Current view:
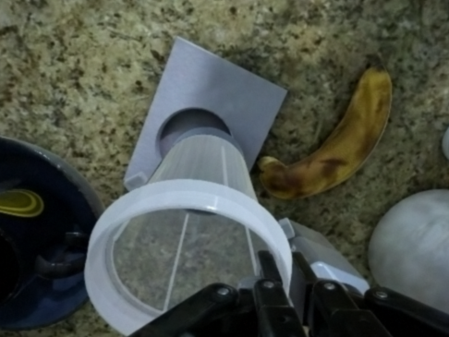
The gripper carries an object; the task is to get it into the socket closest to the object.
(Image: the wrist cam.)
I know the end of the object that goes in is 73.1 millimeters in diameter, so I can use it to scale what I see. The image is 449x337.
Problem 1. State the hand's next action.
Tilt the object's rear end 2 degrees right and 16 degrees up in the image, pivoting on its leading end. Move the object 11.1 mm left and 13.2 mm up in the image. Then guide it straight in.
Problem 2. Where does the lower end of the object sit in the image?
[206, 164]
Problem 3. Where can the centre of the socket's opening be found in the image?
[195, 148]
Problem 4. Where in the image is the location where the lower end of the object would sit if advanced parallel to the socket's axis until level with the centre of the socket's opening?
[206, 162]
